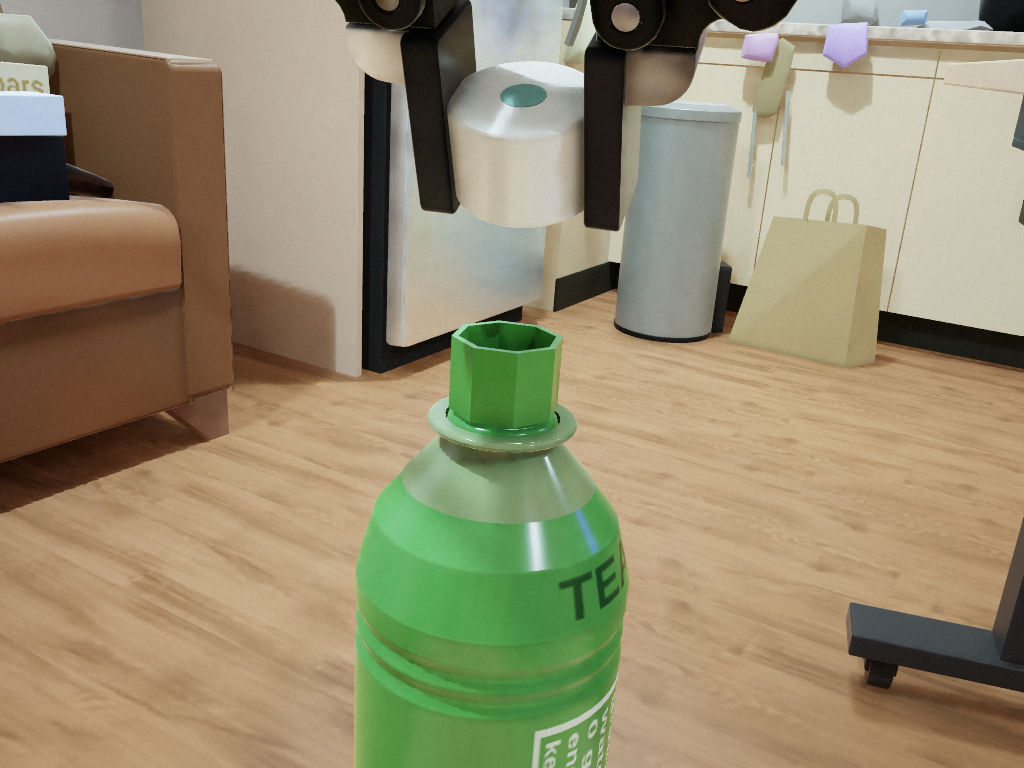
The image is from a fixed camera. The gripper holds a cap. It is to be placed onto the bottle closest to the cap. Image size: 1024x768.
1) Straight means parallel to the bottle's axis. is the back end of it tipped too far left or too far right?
left

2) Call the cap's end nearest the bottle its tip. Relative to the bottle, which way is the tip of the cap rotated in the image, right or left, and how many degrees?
Right, 6 degrees

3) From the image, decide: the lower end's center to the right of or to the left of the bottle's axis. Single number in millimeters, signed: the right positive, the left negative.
2

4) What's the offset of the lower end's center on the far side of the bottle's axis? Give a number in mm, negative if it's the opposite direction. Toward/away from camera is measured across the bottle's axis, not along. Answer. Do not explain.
0

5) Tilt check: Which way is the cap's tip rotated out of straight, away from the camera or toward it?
The tip is rotated 26° away from the camera.
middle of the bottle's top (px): [507, 336]
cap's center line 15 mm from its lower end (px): [524, 122]
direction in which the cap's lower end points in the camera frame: [0.05, 0.71, 0.71]
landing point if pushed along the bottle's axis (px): [517, 336]
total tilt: 26 degrees
